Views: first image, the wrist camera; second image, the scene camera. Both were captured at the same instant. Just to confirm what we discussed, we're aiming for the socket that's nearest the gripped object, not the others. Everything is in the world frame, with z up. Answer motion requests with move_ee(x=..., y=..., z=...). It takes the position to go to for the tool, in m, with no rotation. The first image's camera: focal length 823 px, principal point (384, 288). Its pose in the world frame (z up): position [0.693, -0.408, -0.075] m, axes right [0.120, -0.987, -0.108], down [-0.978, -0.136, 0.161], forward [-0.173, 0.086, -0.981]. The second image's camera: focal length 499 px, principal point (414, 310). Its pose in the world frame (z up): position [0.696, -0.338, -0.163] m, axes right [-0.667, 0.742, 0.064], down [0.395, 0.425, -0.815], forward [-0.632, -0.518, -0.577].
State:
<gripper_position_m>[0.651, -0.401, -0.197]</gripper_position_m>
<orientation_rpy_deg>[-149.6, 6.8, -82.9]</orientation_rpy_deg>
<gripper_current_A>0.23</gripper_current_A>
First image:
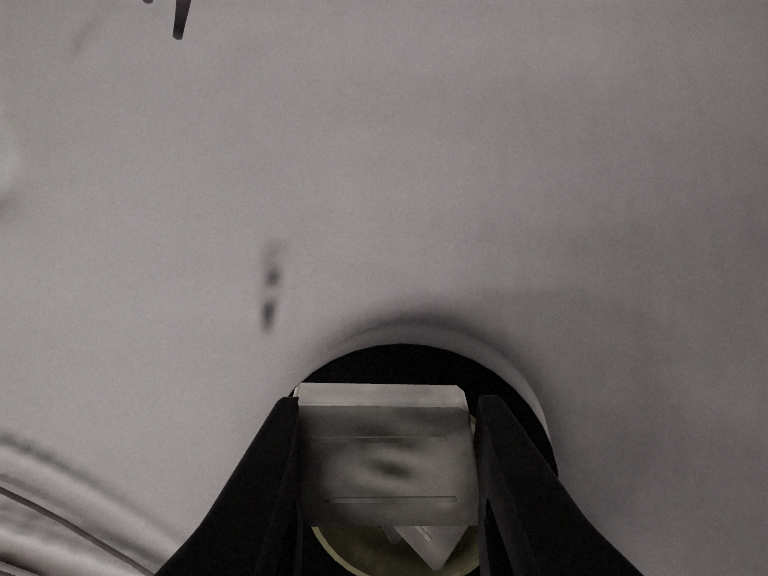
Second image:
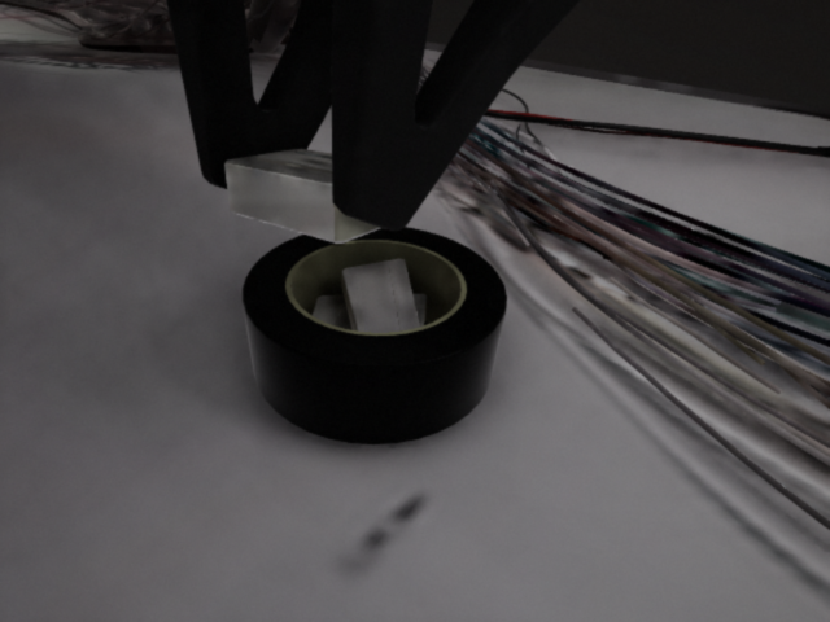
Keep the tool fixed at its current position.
move_ee(x=0.651, y=-0.401, z=-0.197)
